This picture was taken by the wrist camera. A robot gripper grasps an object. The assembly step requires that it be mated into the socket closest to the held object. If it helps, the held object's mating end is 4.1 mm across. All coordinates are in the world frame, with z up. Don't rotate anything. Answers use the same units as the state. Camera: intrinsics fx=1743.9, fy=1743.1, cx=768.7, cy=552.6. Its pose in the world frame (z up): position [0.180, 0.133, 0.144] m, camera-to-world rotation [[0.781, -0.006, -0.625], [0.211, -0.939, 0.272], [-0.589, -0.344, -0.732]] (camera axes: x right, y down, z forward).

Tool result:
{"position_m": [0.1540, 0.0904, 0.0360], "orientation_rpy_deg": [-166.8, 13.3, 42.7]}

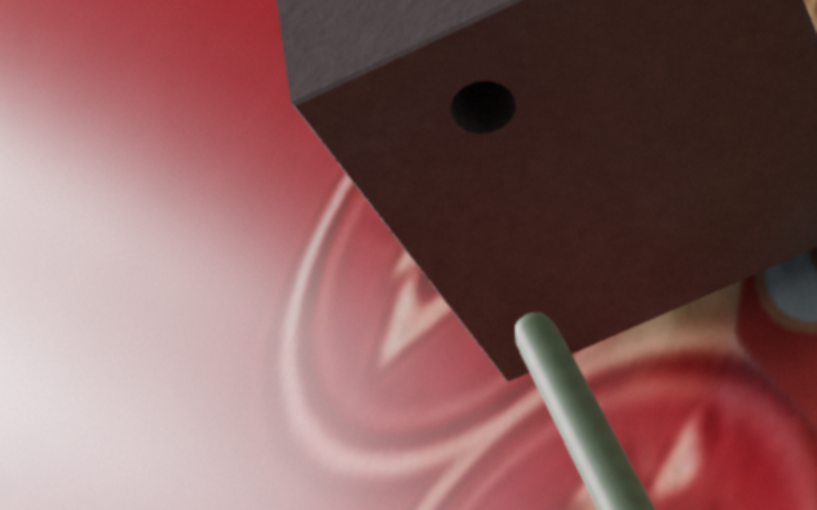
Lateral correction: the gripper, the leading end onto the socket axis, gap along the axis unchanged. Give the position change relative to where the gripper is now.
[-0.0014, -0.0009, -0.0031]
